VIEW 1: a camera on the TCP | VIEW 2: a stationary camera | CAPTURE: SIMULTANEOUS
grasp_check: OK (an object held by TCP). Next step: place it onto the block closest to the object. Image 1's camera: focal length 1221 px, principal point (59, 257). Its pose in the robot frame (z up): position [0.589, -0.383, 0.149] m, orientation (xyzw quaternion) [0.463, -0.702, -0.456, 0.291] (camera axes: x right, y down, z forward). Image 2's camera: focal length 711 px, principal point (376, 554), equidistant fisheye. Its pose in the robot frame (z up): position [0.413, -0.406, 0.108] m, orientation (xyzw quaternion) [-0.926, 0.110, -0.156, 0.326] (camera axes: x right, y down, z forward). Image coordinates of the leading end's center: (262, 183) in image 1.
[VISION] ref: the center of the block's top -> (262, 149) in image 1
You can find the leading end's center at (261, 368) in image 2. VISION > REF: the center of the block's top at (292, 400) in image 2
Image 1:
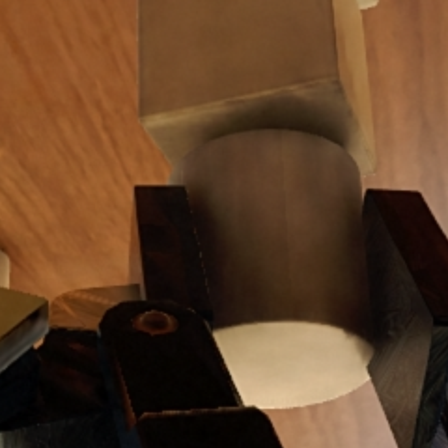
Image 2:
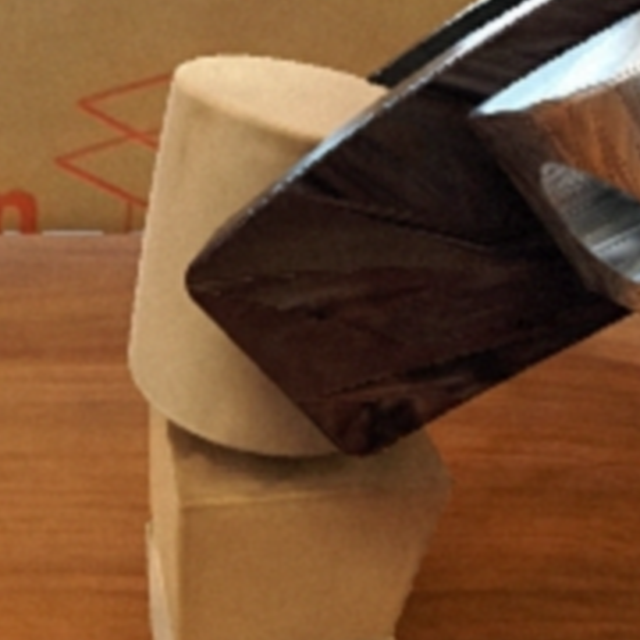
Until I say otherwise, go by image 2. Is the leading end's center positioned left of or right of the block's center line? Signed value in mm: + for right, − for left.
-4
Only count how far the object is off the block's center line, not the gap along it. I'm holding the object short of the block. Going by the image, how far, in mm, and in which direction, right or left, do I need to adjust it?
4 mm, right
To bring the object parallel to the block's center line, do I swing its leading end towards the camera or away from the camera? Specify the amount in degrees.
0°
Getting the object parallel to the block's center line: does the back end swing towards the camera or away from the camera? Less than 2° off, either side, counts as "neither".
neither
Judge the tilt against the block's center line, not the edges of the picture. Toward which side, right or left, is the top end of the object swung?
right
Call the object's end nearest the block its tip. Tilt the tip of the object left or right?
Right
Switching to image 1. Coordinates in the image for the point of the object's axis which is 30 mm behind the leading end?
(274, 367)
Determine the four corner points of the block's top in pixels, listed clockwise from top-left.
(135, 121), (339, 78), (380, 175), (198, 208)
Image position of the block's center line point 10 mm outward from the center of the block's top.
(266, 210)
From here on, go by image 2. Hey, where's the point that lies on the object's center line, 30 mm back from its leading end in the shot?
(342, 101)
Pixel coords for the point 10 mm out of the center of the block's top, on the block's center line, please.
(306, 324)
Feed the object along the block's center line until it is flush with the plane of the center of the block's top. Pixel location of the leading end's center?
(258, 395)
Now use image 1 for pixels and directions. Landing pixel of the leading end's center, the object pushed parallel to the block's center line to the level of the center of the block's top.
(261, 162)
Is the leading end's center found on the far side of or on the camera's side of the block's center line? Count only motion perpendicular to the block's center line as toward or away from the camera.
Far side
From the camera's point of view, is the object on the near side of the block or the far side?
The far side.
